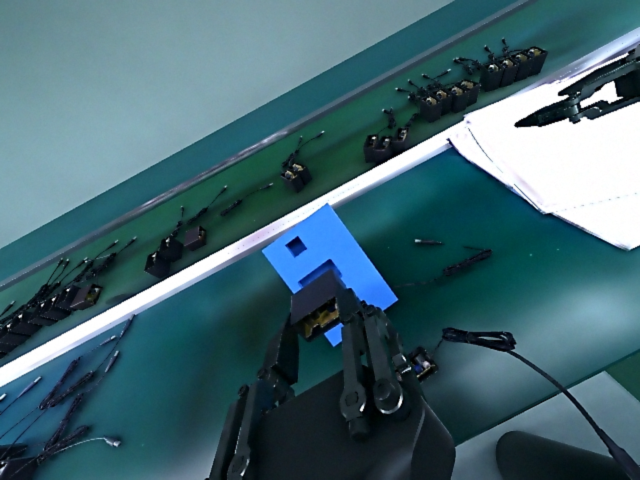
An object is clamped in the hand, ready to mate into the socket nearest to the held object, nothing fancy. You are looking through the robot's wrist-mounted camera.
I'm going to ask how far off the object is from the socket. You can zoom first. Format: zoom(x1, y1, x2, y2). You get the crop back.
zoom(260, 240, 360, 340)
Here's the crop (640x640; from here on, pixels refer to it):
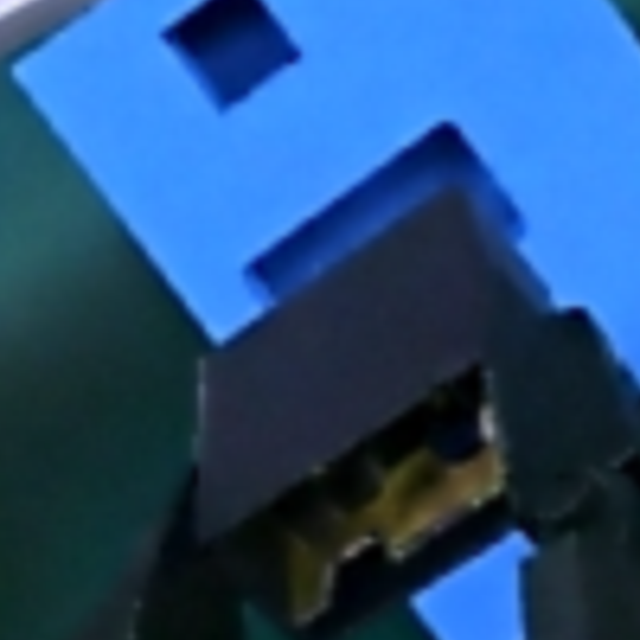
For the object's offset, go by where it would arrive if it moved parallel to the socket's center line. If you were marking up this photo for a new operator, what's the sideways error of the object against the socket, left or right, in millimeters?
Left, 2.7 mm
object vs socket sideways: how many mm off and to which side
2.7 mm, left
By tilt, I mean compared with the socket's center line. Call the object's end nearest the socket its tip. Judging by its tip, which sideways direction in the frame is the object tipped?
Left
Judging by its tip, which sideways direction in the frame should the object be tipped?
Right
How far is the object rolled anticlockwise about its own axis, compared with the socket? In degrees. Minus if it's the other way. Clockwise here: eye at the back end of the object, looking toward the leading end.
+1
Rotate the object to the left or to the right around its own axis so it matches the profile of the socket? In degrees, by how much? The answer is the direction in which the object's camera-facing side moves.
Right, 1 deg
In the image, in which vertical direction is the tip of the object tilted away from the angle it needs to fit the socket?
Up
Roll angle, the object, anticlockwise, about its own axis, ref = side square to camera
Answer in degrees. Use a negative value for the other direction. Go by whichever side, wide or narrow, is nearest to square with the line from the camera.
+28
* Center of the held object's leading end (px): [374, 321]
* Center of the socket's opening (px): [385, 251]
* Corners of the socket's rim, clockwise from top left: [235, 272], [449, 115], [533, 230], [321, 386]
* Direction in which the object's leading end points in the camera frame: [-0.11, -0.37, 0.92]
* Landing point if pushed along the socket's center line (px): [370, 244]
